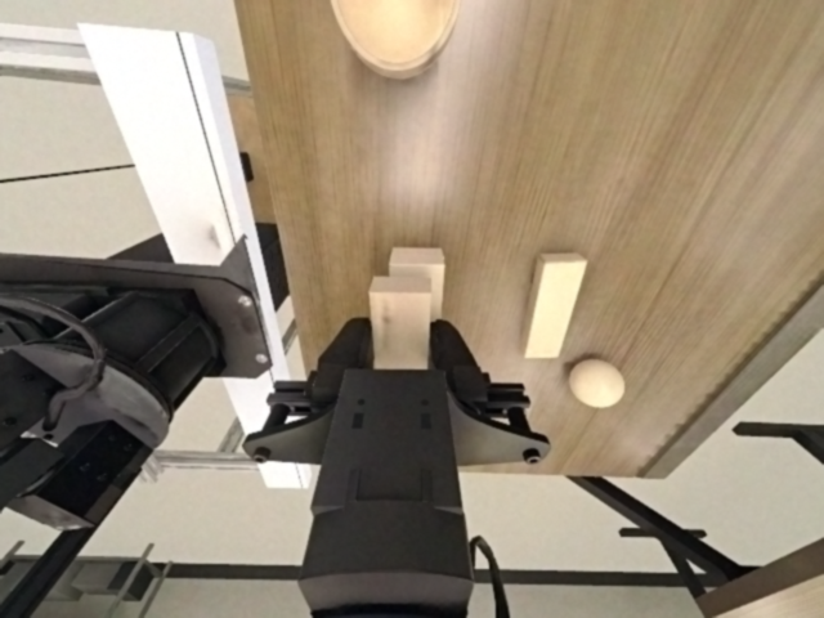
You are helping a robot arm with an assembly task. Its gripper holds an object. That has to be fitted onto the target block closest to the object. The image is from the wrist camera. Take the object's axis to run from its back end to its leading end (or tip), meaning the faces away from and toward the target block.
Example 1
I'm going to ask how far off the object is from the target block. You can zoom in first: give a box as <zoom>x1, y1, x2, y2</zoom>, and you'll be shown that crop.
<zoom>340, 250, 510, 420</zoom>
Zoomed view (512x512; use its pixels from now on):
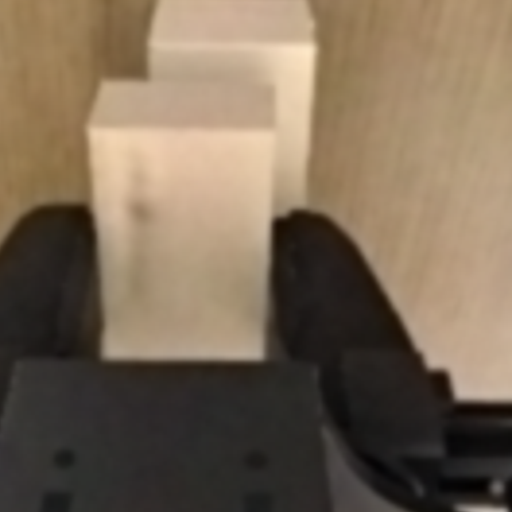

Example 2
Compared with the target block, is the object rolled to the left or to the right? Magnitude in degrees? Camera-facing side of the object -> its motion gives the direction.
1° right

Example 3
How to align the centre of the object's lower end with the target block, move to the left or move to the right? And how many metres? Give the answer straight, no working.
0.0080 m right

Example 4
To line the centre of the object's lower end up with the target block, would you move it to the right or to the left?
Right

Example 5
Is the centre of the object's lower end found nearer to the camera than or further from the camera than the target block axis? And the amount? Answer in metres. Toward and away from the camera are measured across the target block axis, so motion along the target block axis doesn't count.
0.0012 m nearer

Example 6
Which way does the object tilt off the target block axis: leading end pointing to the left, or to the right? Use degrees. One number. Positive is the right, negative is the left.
0

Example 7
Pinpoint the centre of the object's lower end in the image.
(186, 231)

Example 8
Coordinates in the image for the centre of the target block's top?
(230, 188)

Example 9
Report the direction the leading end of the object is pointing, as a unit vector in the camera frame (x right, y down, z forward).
[0.00, -0.56, 0.83]

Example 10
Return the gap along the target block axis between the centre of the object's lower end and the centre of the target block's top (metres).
0.0156

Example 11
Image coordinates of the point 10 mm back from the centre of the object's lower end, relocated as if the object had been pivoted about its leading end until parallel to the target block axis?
(185, 266)

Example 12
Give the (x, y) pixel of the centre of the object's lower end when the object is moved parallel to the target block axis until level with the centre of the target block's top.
(189, 183)
